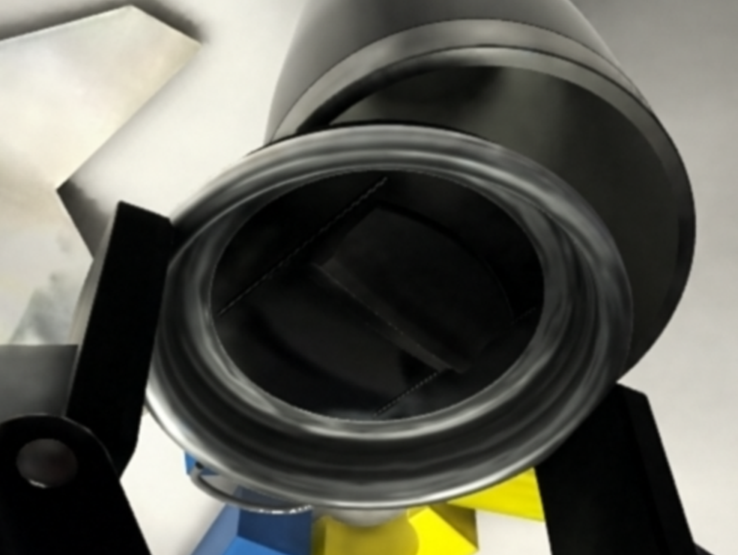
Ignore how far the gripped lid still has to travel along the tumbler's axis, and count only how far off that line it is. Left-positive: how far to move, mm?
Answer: -15.0 mm
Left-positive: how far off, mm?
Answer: 15.0 mm
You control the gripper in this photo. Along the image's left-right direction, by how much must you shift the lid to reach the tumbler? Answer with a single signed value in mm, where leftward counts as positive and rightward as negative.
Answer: -15.0 mm
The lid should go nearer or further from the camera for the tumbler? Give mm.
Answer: Further, 1.9 mm.
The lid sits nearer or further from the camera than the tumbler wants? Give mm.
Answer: Nearer, 1.9 mm.
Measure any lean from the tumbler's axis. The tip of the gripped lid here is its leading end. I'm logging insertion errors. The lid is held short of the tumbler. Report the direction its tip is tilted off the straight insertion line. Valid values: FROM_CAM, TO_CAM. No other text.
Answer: TO_CAM
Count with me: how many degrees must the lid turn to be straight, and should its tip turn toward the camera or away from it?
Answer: 9 degrees, away from the camera.
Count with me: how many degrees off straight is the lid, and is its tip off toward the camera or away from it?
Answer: 9 degrees, toward the camera.
